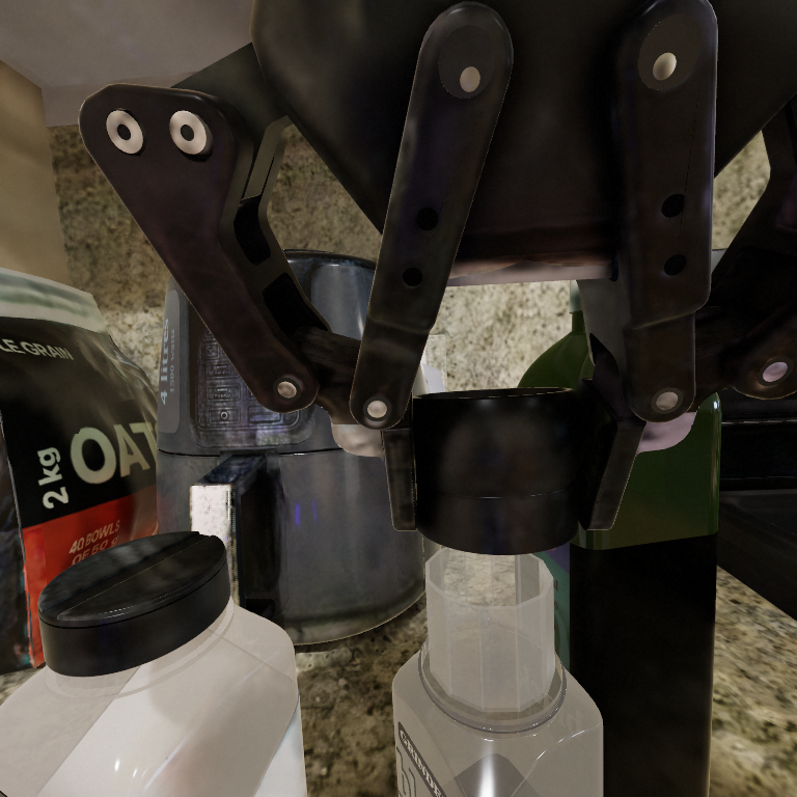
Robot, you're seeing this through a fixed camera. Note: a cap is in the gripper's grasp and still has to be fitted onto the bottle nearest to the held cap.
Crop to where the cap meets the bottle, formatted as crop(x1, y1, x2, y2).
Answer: crop(300, 310, 770, 780)
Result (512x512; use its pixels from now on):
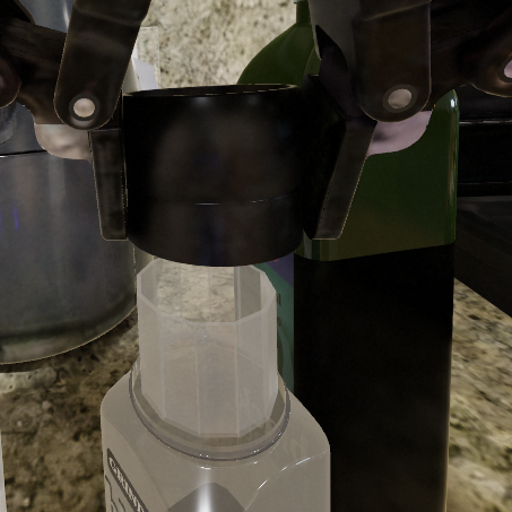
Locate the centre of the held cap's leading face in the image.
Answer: (210, 229)
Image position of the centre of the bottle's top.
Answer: (202, 282)
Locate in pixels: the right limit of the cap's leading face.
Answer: (301, 230)
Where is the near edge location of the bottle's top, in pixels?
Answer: (203, 326)
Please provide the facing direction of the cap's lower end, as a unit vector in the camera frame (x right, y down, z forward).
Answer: [0.06, 1.00, 0.05]
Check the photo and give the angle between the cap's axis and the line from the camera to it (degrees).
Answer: 69°
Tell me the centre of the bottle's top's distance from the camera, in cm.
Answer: 14.4 cm
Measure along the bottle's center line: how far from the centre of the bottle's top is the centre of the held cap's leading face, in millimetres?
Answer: 20.7 mm
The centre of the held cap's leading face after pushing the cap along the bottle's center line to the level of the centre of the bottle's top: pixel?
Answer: (212, 298)
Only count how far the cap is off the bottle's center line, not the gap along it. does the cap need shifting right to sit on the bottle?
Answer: no
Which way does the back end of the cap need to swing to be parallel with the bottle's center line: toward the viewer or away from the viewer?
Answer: Toward
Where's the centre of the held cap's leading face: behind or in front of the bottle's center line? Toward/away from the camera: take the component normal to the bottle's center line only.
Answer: In front
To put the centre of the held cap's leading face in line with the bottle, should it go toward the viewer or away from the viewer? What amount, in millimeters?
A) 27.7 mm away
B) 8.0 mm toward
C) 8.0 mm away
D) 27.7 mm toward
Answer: C
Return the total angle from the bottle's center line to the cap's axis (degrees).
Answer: 3°
